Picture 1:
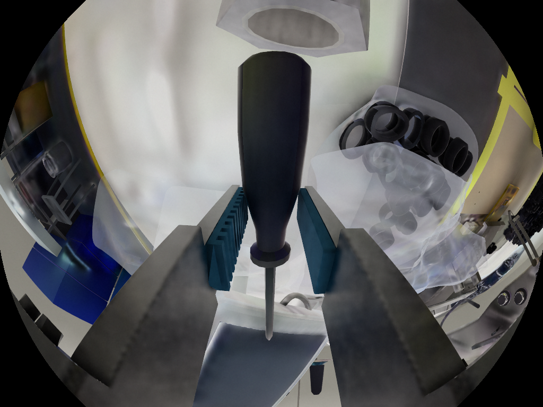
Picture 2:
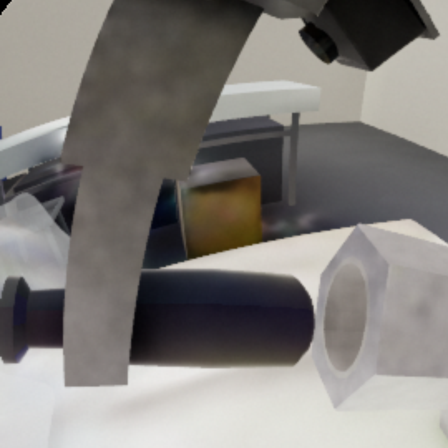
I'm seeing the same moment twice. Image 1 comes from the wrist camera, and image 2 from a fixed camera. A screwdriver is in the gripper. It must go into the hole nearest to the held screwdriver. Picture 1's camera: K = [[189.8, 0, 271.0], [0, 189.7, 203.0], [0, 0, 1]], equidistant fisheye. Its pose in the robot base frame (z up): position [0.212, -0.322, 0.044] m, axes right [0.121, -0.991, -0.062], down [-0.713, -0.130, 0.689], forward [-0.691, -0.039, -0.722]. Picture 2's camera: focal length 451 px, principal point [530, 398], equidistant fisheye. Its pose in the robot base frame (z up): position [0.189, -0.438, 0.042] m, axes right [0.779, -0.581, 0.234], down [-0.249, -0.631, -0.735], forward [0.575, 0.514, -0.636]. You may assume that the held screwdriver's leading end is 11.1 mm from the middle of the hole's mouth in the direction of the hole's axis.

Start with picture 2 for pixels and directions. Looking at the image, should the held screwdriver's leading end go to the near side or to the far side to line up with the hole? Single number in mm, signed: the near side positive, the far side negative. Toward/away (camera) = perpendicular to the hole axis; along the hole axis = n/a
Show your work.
Picture 2: leading end at [301, 322], hole at [343, 316]
Picture 1: leading end at [276, 58], hole at [294, 31]
Let g be the gap along the axis, d the offset away from picture 2's camera, and s the offset downward in picture 2
s ≈ 3.0 mm
In picture 2 it looks 13.1 mm out along the axis: 0.91 g + 0.41 d = 13.1
In picture 1 it looks -5.1 mm across the axis (right is positive): -0.89 d + 0.46 s = -5.1
Solving: g = 11.1 mm, d = 7.3 mm
Answer: 7.3
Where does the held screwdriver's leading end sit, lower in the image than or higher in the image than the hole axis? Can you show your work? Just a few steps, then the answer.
Leading end at [301, 322], hole at [343, 316]
Gap along the axis ≈ 11.1 mm
Pushed straight in, it lands at [333, 325]
Its miss has a component of 9.6 px toward the bottom of the picture
Scale that way ≈ 3.22 px/mm
Offset = 9.6 / 3.22 = 3.0 mm
Answer: Lower
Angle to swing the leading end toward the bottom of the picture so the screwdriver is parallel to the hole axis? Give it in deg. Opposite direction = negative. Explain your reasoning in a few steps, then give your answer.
Leading end at [301, 322]
50 mm back along its center line: [141, 319]
If it were straight, that would be at [141, 310]
The difference has a component of 9.0 px toward the bottom of the picture
At about 3.84 px/mm, that's 9.0 / 3.84 = 2.3 mm
Its rear end leans asin(2.3 / 50) = 3° that way, so its leading end points toward the top of the picture
Answer: 3
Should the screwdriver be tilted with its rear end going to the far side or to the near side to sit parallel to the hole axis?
Far side
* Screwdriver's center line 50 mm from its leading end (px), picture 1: [273, 179]
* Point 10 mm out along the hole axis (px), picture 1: [290, 53]
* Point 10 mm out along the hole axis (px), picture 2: [313, 313]
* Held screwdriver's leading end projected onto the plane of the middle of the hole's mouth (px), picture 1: [280, 35]
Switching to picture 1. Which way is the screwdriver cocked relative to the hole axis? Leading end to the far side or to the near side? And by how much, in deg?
Far side, 1 degree
